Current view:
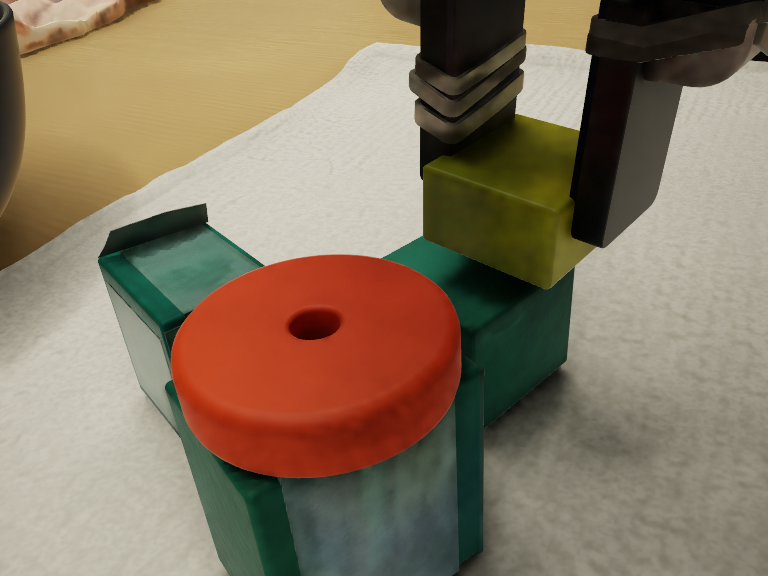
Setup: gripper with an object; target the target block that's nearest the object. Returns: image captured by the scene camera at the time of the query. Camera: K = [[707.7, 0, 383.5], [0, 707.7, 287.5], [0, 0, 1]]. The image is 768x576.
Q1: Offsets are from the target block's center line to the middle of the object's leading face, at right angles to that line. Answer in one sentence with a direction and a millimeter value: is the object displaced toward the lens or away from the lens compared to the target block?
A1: It is displaced 1.4 mm toward the lens.
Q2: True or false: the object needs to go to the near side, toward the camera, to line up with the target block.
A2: False
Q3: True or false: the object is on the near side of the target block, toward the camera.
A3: True
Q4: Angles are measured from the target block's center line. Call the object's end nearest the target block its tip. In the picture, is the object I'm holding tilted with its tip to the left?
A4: Yes
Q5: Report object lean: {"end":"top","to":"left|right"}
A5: {"end":"top","to":"right"}
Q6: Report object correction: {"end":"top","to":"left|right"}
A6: {"end":"top","to":"left"}
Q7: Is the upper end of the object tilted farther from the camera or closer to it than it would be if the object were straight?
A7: closer
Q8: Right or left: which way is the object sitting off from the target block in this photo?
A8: right
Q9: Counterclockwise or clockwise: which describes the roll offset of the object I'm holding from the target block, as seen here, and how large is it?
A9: Counterclockwise, 5°.
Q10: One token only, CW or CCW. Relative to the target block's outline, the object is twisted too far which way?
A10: CCW
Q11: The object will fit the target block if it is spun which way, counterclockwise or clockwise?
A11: clockwise
